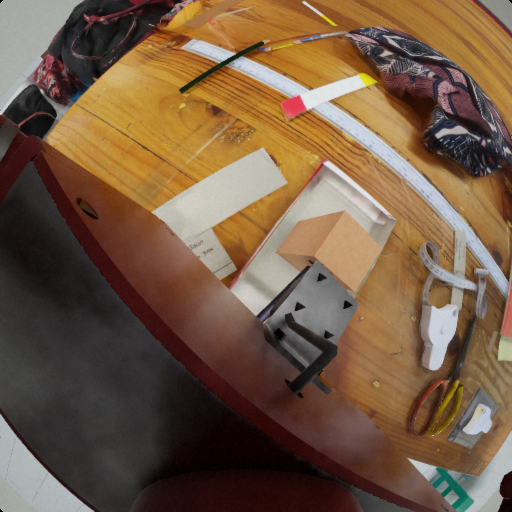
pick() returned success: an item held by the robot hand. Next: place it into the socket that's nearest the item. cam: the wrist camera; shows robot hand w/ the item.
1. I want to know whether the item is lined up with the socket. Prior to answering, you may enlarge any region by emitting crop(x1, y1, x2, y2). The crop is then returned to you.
crop(260, 230, 360, 330)
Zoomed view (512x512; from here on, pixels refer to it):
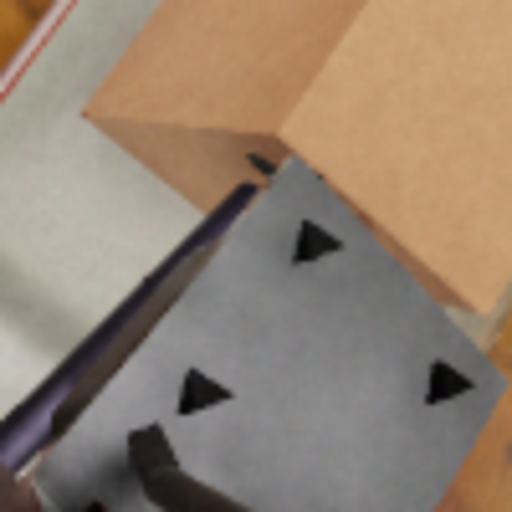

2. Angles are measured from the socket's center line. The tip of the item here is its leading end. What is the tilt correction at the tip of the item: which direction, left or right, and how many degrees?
Left, 8.5°

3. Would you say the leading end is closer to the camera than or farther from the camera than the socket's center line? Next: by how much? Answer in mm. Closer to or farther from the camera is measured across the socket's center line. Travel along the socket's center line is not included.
Unclear from this view: somewhere between 11 mm closer and 4 mm farther. A closer look or another angle would help.

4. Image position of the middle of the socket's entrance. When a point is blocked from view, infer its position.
(276, 175)

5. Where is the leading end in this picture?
(261, 193)

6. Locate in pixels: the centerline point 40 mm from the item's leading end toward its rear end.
(61, 397)

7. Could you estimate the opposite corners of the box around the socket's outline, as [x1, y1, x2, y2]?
[251, 156, 302, 194]

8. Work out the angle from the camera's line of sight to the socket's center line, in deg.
78.5 degrees

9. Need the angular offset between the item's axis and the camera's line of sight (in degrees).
79.9 degrees

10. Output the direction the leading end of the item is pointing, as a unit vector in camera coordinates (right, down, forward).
[0.71, -0.70, 0.05]

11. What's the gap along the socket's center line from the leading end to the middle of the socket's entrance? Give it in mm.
3 mm

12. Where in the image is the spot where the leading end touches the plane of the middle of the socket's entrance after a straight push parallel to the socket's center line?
(273, 176)

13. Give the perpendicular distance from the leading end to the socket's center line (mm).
2 mm
